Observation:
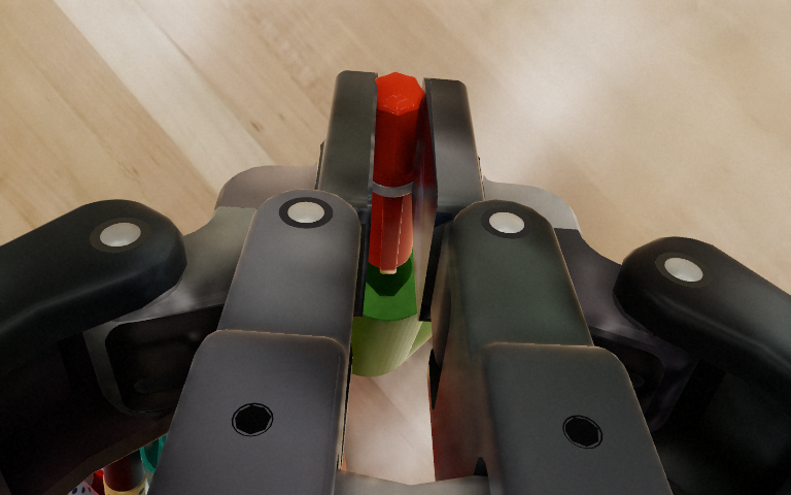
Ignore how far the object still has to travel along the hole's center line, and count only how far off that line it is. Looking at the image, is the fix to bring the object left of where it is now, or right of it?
The fix is to bring it right.
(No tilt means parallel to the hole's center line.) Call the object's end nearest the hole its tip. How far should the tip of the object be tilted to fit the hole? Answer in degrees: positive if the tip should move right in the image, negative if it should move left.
-5°
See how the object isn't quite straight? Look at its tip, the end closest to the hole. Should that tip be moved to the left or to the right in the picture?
Left
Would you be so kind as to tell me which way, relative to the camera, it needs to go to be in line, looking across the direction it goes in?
Away from the camera
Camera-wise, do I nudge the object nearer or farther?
farther
